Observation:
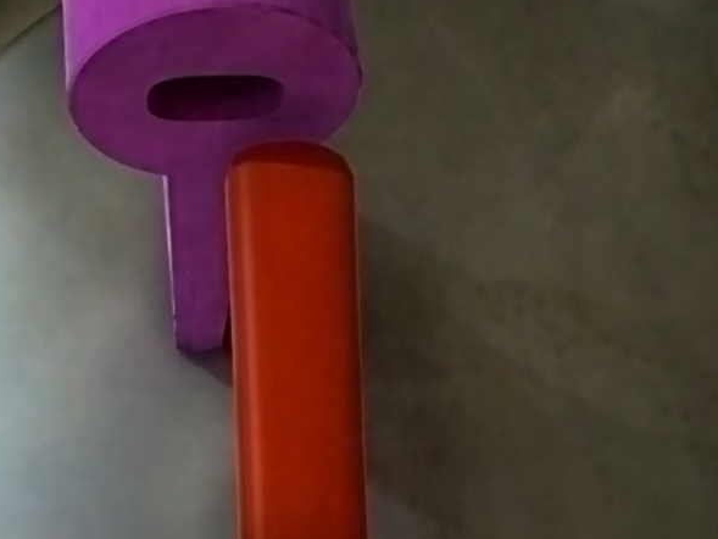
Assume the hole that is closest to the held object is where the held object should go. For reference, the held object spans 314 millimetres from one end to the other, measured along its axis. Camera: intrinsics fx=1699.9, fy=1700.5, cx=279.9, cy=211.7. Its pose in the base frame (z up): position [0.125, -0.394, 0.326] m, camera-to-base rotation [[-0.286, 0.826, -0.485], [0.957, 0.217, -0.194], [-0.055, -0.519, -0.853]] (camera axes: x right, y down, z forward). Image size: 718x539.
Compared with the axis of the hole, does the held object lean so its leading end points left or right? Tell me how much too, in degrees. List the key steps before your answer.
Leading end at x=288, y=149
50 mm back along its center line: x=301, y=495
If it were straight, that would be at x=333, y=505
The difference has a component of 31.2 px left
At about 8.67 px/mm, that's 31.2 / 8.67 = 3.6 mm
Its tail end leans asin(3.6 / 50) = 4° that way, so its leading end points right
So: right, 4°
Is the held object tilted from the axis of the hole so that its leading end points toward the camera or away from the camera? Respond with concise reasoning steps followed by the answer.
If it were straight, the held object would be seen about 56° from end-on
It's seen about 52° from end-on
Its tail end leans 56 - 52 = 4° toward the camera, so its leading end points away from the camera
So: away
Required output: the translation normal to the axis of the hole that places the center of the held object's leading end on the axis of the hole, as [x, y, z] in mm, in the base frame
[3.4, -8.1, 3.1]
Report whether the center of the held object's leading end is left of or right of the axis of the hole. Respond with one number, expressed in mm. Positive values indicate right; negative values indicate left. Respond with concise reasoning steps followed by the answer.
Leading end at x=288, y=149, hole at x=215, y=98
Gap along the axis ≈ 7.2 mm
Pushed straight in, it lands at x=283, y=104
Its miss has a component of 66.1 px right
Scale that way ≈ 7.52 px/mm
Offset = 66.1 / 7.52 = 8.8 mm
So: 8.8
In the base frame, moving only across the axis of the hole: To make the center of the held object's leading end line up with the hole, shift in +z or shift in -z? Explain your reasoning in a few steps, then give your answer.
Move right ≈ -8.8 mm, along [-0.38, 0.92, -0.01]
Move away from the camera ≈ -3.1 mm, along [0.00, 0.00, -1.00]
z: -8.8 × -0.01 + -3.1 × -1.0 = 3.2 mm
So: +z
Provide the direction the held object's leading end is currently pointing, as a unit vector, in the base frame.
[-0.95, -0.32, -0.07]
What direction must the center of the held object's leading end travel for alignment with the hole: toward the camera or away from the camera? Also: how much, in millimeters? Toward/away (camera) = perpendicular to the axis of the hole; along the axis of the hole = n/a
toward, 3.1 mm
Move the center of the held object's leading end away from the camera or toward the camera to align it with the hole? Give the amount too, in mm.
toward, 3.1 mm
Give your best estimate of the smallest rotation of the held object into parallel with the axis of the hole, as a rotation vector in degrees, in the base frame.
[-2, 4, 4]
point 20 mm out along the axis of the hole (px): x=228, y=227
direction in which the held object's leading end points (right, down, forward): [-0.03, -0.81, 0.58]
